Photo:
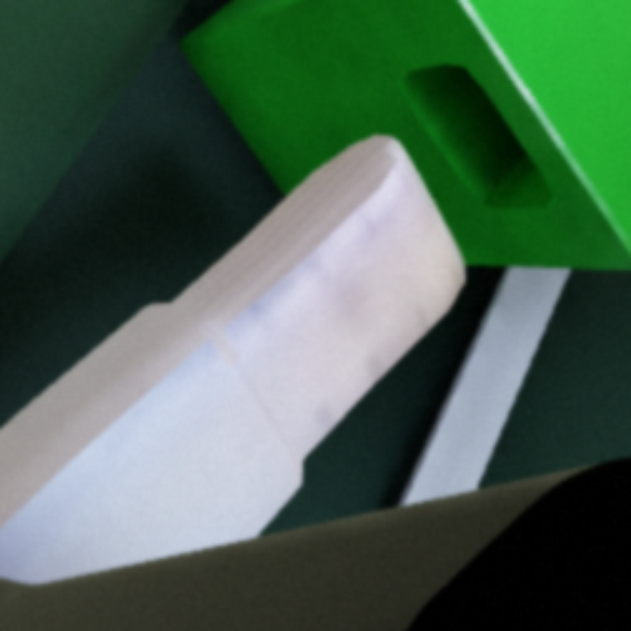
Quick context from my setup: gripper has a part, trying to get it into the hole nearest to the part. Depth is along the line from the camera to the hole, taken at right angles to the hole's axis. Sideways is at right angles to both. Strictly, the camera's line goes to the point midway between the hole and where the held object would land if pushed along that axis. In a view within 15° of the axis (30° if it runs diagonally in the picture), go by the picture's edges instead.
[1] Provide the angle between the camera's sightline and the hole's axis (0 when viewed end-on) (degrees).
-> 61°
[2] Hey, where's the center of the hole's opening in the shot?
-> (473, 138)
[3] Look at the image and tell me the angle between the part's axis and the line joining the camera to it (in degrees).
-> 66°
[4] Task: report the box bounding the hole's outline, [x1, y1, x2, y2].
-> [389, 59, 563, 209]
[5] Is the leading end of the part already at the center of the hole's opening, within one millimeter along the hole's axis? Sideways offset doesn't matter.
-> No
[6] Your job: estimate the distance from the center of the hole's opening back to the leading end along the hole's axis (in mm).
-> 8.7 mm
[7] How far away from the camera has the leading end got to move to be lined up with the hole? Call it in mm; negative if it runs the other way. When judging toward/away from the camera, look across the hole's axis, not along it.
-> +2.2
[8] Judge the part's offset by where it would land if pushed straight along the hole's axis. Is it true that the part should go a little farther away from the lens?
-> Yes
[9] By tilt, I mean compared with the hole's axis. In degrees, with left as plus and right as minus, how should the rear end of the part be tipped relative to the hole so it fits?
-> -2°
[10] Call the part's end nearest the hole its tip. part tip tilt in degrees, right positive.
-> 2
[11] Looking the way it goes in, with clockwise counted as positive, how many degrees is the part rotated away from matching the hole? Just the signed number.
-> +10
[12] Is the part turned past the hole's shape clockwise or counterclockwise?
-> clockwise
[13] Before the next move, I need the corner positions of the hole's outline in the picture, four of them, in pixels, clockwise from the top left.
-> (389, 76), (463, 59), (563, 207), (481, 209)
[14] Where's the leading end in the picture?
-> (419, 199)
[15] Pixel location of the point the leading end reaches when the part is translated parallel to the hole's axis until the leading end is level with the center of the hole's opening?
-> (484, 132)
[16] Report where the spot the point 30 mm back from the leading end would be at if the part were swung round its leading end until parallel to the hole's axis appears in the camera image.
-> (133, 499)
